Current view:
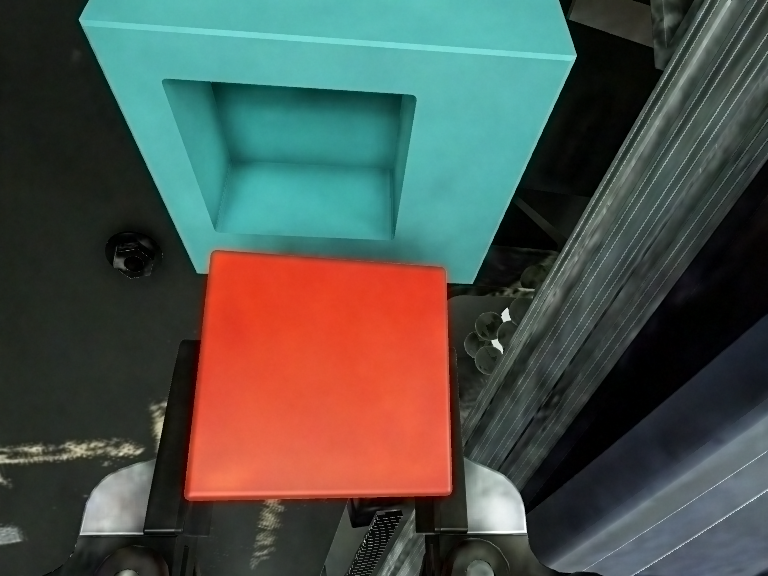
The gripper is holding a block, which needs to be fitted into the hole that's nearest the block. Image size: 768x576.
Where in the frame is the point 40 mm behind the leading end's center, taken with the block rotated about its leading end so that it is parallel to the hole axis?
(312, 460)
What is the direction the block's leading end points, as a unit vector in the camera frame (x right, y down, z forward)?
[0.01, -0.96, 0.27]
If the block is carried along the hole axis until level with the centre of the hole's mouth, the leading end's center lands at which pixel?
(328, 223)
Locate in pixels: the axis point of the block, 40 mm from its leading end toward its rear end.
(316, 463)
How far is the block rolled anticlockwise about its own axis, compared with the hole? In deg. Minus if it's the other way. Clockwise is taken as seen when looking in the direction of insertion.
-7.2
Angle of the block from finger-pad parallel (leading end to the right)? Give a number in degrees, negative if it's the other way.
-0.2
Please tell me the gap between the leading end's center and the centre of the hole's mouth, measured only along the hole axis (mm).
19.5 mm
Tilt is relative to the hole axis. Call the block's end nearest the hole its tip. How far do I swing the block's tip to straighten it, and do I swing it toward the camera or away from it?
14.7°, away from the camera
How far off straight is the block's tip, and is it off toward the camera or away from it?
14.7°, toward the camera
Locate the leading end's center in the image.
(324, 287)
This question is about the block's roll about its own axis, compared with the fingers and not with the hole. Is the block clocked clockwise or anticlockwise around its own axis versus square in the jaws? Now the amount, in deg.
Clockwise, 5.8 deg
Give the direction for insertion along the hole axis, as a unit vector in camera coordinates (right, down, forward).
[0.00, -0.86, 0.51]
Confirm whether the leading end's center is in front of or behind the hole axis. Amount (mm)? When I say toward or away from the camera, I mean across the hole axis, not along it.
Behind, 16.8 mm
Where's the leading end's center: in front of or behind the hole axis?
Behind
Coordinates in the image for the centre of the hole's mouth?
(299, 175)
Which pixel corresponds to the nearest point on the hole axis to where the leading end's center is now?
(291, 244)
